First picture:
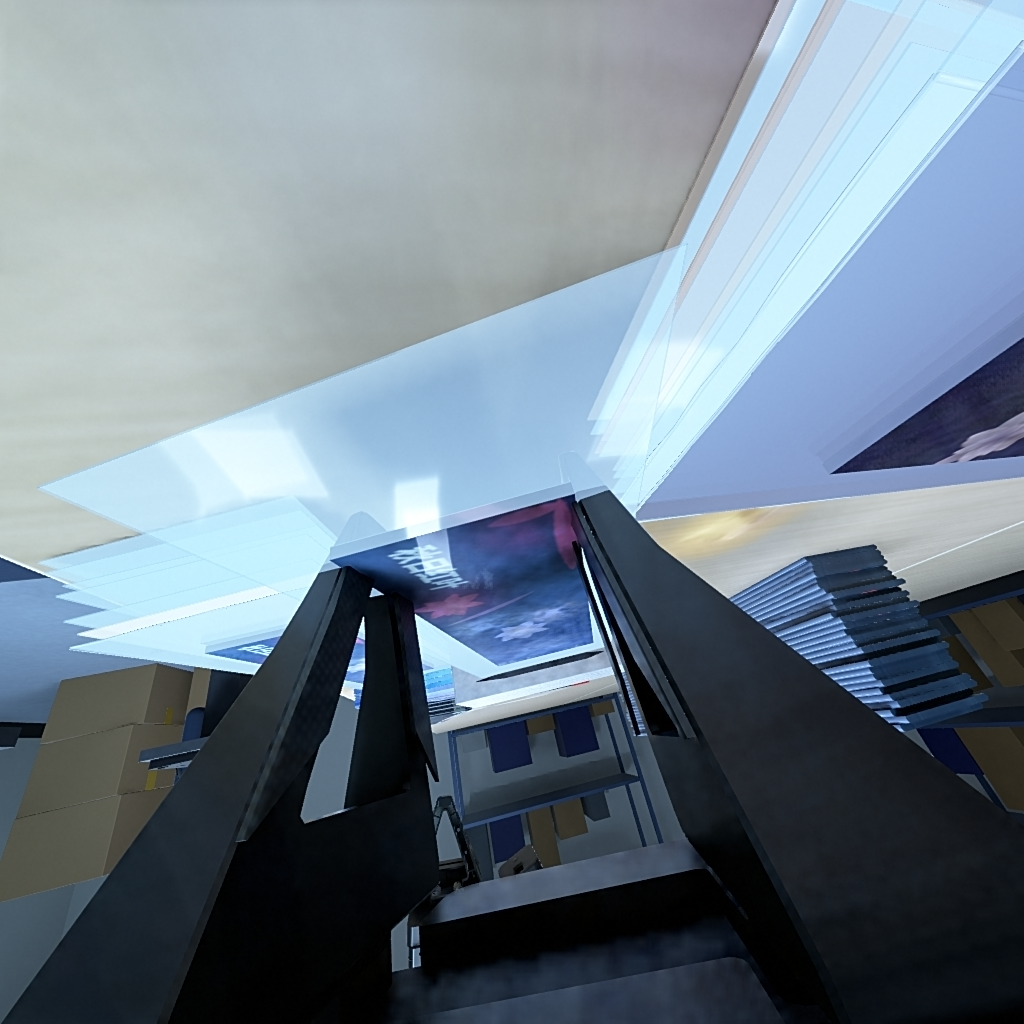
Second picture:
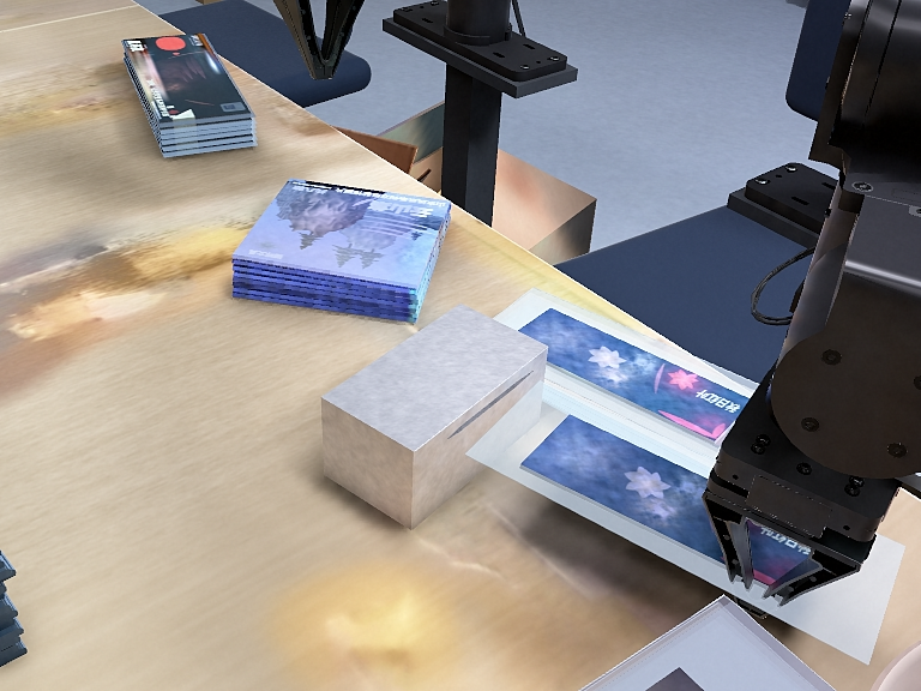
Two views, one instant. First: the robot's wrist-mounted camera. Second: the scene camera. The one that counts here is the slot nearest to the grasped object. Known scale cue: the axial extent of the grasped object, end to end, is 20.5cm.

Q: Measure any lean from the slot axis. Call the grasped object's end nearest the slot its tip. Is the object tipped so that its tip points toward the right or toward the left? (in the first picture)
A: Its tip points toward the right.
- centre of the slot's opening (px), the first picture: (540, 666)
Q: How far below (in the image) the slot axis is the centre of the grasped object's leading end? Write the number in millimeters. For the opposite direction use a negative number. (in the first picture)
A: -1.2
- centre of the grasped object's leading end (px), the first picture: (545, 661)
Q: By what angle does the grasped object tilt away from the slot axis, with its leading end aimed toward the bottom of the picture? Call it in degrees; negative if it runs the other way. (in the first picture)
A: 1
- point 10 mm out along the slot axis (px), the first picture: (539, 664)
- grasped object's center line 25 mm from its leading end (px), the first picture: (539, 654)
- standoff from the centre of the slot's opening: 9.8 mm
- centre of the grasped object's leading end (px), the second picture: (503, 415)
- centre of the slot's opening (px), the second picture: (492, 403)
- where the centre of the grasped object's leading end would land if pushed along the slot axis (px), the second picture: (488, 407)
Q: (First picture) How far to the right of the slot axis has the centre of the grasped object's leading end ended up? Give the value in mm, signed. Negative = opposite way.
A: 3.2
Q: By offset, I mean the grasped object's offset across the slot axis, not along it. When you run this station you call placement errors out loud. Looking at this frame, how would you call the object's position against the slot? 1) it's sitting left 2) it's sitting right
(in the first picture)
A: 2
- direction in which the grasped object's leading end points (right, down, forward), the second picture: [-0.83, -0.39, 0.39]
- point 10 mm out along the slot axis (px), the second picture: (507, 411)
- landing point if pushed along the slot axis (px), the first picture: (545, 664)
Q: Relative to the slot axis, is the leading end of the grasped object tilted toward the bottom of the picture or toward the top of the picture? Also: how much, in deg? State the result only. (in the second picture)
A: down, 2°
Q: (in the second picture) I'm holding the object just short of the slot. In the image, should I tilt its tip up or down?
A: Up
